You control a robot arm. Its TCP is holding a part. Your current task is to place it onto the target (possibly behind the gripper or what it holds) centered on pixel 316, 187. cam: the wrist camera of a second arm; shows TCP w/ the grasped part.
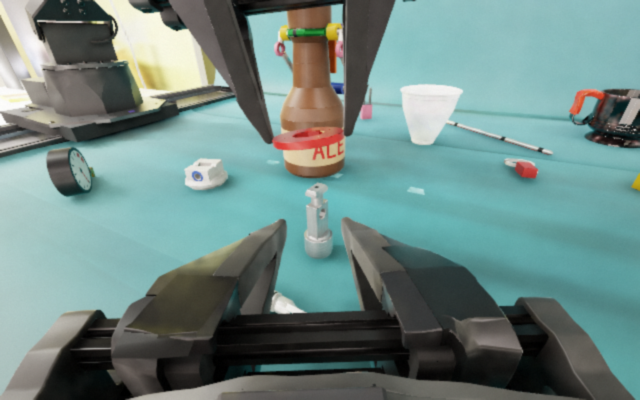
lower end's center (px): (308, 141)
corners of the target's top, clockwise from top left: (306, 189), (317, 181), (326, 184), (315, 192)
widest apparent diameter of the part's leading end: 71 px
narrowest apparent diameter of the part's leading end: 14 px
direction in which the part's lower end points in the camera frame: [0.12, 0.91, 0.39]
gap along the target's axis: 33 mm
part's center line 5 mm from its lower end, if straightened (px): (308, 133)
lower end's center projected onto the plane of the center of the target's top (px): (311, 188)
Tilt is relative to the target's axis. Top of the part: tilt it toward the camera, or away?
Toward
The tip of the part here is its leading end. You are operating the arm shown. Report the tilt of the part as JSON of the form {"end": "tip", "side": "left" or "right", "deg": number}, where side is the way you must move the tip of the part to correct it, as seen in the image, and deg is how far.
{"end": "tip", "side": "left", "deg": 5}
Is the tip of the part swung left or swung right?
It's swung right.
